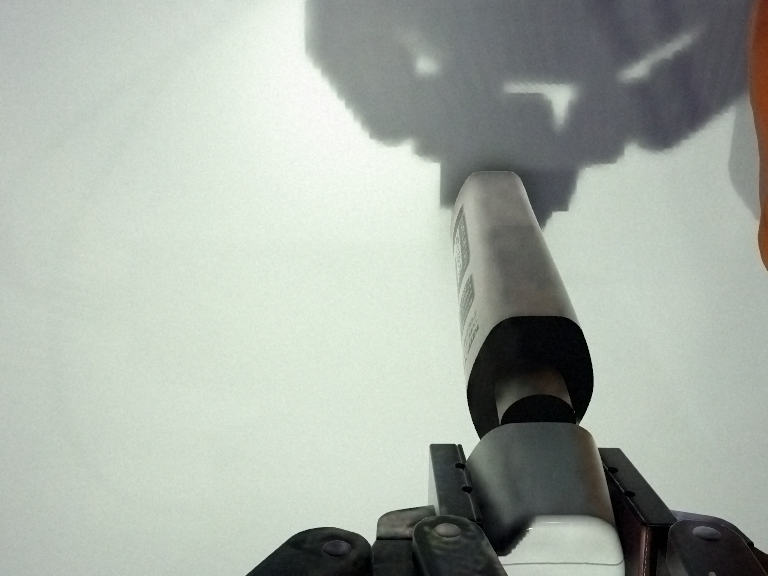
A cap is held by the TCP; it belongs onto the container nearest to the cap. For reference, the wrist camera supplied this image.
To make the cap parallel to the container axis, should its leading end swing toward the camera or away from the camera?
Away
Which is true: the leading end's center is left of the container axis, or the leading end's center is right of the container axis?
Left
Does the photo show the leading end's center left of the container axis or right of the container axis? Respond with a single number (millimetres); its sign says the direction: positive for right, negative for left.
-5.6
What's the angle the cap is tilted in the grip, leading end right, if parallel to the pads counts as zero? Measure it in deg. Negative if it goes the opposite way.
0
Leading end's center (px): [528, 492]
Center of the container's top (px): [538, 424]
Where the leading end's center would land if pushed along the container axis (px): [514, 428]
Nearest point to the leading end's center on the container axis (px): [554, 488]
